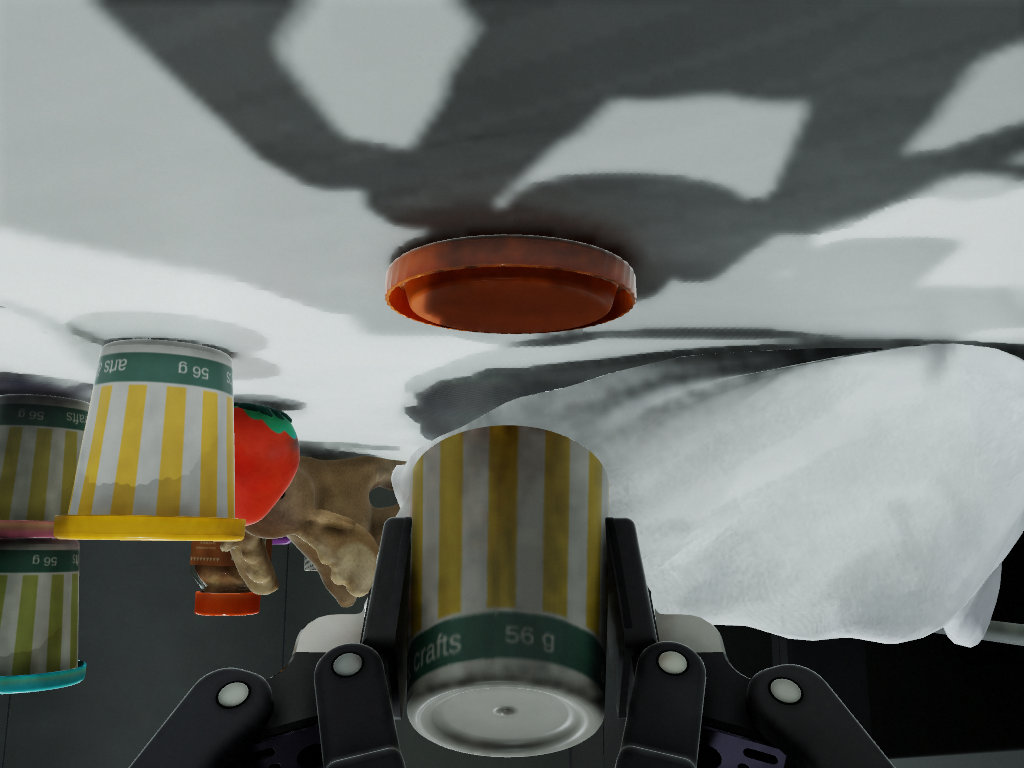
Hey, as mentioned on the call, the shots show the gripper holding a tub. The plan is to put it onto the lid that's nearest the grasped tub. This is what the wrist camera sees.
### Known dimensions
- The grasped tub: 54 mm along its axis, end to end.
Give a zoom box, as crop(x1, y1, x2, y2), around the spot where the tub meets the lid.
crop(220, 130, 830, 740)
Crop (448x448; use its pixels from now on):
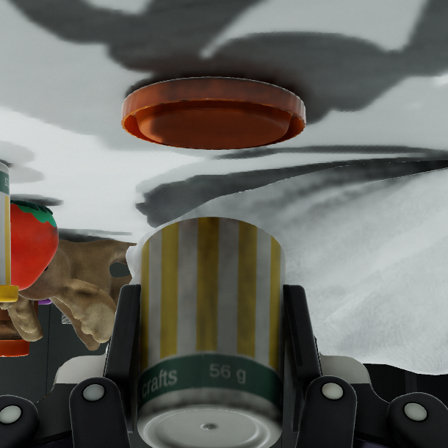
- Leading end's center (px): [212, 264]
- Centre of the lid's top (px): [213, 132]
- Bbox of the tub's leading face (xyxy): [139, 216, 285, 304]
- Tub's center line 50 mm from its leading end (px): [209, 419]
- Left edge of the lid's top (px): [138, 131]
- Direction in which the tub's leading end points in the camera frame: [0.01, -0.72, 0.69]
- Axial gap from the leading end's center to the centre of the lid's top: 35.4 mm
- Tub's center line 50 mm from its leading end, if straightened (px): [210, 430]
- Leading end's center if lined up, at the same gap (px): [211, 258]
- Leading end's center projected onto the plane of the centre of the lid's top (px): [213, 155]

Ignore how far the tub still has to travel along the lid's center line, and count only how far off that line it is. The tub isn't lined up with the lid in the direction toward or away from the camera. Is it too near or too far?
Too far

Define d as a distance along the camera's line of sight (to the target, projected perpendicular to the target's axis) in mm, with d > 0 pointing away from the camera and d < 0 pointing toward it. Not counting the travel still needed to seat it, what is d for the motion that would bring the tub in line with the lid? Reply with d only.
-28.3

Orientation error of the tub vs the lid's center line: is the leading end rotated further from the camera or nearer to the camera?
Further

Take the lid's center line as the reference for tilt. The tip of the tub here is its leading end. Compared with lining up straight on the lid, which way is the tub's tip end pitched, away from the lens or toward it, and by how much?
Away from the lens, 33°
